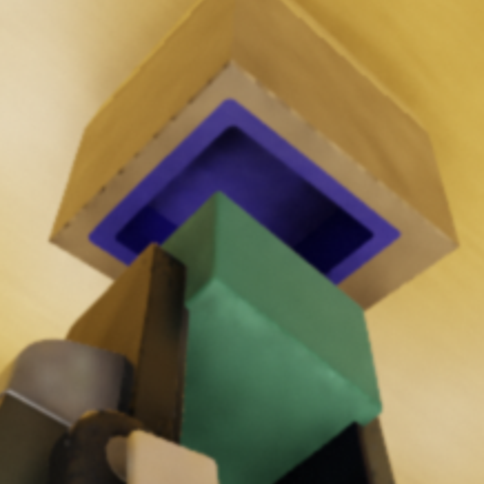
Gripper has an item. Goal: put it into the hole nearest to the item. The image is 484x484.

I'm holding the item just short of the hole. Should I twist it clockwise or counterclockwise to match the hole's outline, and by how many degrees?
Counterclockwise, 1.6 degrees.
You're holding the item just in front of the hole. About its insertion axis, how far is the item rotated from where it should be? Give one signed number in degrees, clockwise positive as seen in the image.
+1.6°
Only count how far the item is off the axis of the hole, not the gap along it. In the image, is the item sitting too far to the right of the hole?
No
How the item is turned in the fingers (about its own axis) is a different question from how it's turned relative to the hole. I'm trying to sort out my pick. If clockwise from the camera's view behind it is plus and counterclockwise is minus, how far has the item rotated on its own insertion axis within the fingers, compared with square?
2.3°
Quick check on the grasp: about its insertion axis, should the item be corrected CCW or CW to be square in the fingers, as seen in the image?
CCW
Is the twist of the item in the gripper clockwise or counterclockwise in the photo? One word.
clockwise
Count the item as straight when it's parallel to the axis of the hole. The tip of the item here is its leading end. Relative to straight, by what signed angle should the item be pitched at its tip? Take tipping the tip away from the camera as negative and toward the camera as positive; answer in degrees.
+10.5°
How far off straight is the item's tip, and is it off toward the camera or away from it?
10.5°, away from the camera
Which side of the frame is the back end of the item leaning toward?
Right
